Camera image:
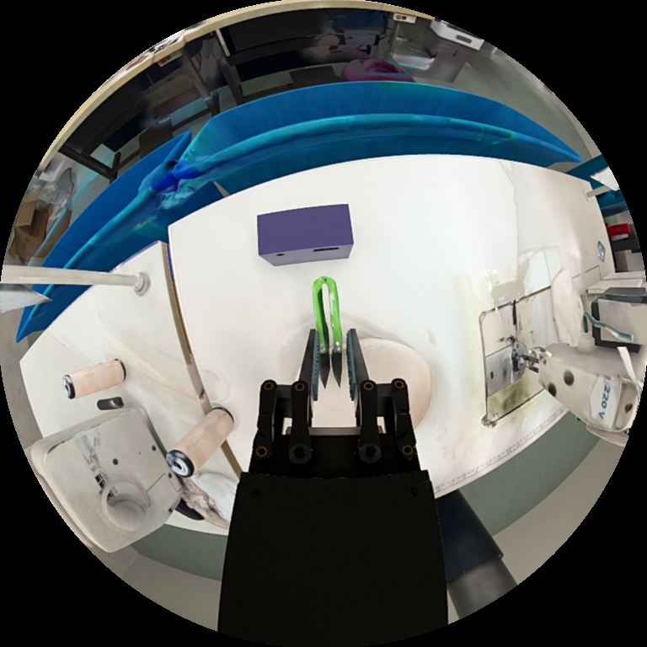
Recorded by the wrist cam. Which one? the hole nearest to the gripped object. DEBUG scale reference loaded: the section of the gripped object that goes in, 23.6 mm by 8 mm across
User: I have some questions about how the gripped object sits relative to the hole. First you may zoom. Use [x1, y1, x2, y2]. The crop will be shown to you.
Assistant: [230, 200, 410, 380]
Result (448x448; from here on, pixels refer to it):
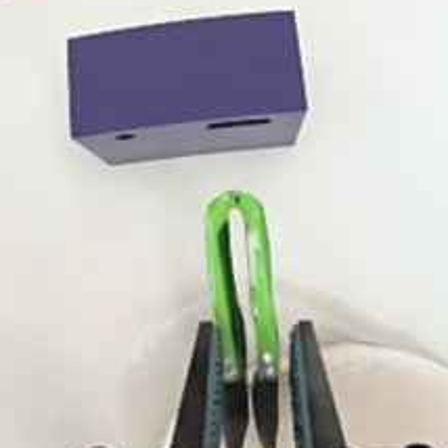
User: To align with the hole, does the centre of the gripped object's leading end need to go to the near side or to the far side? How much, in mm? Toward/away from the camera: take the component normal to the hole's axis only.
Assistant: Can't tell exactly from this view: probably between 8.0 mm to the near side and 5.0 mm to the far side. A closer look or another angle would help.
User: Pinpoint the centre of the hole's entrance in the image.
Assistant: [238, 123]
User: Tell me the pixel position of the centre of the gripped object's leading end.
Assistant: [231, 190]
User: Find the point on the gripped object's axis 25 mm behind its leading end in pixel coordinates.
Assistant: [238, 259]
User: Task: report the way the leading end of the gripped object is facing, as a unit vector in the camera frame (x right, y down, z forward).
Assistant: [-0.10, -0.99, -0.07]
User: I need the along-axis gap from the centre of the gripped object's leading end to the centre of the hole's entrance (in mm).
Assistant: 25.6 mm
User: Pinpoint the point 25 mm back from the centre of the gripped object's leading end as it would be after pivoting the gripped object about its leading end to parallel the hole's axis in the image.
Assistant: [238, 259]
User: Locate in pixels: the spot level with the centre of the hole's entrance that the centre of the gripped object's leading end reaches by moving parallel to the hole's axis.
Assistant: [225, 123]
